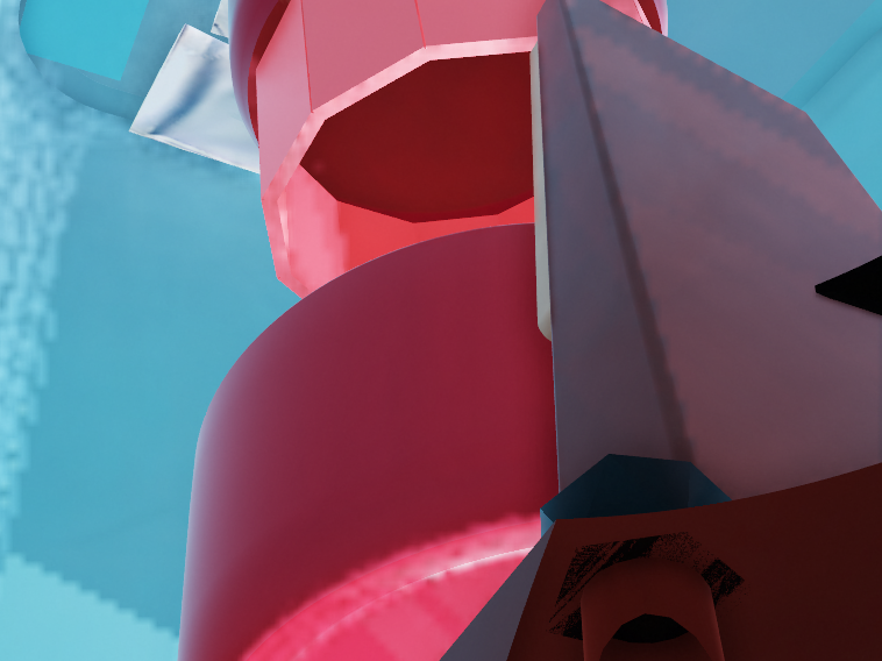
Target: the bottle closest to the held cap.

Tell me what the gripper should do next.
Swing the held cap's back end 13° farther from the camera, pivoting on its leading end. Move the held cap 3 mm right. Then slide it straight on.
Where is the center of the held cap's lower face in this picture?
[508, 473]
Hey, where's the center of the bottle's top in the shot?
[485, 218]
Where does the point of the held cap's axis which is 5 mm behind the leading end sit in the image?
[518, 523]
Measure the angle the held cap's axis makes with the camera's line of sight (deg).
49°
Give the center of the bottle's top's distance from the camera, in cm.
9.8 cm
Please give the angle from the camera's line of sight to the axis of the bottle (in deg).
48°
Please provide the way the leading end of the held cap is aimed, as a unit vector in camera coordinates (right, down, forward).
[-0.10, -0.65, 0.75]
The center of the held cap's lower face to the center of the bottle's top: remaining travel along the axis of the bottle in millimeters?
28 mm
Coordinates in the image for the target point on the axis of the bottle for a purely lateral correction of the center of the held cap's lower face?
[541, 472]
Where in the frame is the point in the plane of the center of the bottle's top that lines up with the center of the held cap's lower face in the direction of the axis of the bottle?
[457, 219]
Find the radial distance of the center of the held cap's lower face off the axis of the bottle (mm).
3 mm
